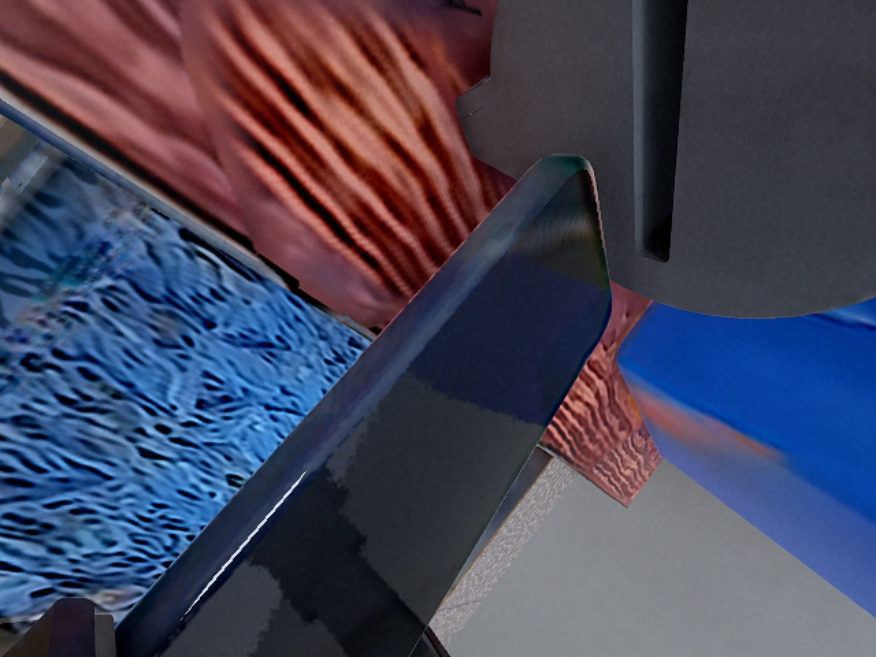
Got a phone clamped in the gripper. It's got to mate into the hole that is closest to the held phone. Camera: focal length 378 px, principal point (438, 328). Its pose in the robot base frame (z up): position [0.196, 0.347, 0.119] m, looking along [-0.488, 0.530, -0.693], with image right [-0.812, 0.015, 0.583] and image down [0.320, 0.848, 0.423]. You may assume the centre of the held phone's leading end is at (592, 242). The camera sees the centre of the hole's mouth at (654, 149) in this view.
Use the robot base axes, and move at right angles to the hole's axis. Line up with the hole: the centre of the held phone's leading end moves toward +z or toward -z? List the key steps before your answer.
Move toward the bottom of the picture ≈ -6.2 mm, along [-0.28, 0.58, 0.76]
Move further from the camera ≈ -19.8 mm, along [-0.34, 0.69, -0.64]
z: -6.2 × 0.76 + -19.8 × -0.64 = 8.0 mm
Final answer: +z
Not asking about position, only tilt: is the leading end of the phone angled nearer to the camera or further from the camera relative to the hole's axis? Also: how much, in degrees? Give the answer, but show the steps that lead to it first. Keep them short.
If it were straight, the phone would be seen about 54° from end-on
It's seen about 54° from end-on
Its back end leans 54 - 54 = 0°
Final answer: 0°
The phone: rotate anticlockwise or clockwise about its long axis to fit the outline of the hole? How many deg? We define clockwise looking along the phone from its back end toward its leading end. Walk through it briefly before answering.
Across its leading end, its midline runs from (577, 239) to (607, 245)
Matched to the hole, that would run from (577, 240) to (607, 245)
So it's rolled about 1° clockwise
Final answer: anticlockwise, 1°
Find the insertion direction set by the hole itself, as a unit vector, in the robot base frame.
[-0.90, -0.44, 0.00]
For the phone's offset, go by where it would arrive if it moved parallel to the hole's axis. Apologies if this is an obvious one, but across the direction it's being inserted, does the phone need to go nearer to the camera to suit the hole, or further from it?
nearer
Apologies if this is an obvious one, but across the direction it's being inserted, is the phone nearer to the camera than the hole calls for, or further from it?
further
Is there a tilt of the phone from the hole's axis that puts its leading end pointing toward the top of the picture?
yes
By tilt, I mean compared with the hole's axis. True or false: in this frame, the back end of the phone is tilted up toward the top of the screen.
False
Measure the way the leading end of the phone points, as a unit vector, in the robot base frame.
[-0.84, -0.52, -0.14]
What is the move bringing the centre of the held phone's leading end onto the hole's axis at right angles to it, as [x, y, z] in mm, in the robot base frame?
[8.4, -17.2, 8.0]
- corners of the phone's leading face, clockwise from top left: (558, 153), (595, 154), (616, 306), (590, 299)
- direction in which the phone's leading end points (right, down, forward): [0.59, -0.77, 0.24]
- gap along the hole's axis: 14.0 mm
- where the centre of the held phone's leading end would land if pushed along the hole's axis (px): (624, 211)
